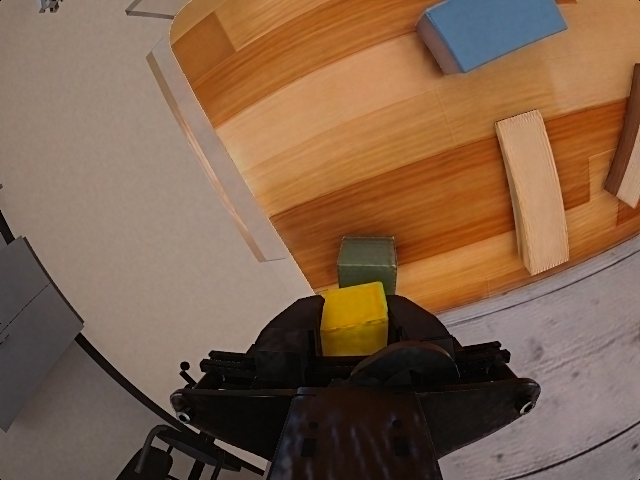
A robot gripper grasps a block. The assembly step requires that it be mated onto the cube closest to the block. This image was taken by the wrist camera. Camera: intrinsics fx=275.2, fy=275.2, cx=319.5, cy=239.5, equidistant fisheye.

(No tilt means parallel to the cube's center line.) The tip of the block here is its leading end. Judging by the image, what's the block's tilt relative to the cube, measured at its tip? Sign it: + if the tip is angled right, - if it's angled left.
-5°
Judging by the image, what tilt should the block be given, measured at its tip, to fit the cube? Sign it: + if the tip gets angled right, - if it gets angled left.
5°
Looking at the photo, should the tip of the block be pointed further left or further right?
It should be pointed further right.
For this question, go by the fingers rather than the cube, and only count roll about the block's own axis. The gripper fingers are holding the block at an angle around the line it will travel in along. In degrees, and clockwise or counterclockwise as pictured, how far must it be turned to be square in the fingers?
9 degrees, clockwise
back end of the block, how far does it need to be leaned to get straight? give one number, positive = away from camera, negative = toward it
+9°
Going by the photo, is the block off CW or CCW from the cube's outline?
It's off 9° CCW.
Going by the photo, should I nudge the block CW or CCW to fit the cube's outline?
Nudge it 9° CW.
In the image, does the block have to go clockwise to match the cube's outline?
Yes.
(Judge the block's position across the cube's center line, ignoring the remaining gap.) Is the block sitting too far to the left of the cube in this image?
Yes
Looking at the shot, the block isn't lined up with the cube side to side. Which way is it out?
Left
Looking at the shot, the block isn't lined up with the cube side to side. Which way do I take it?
Right
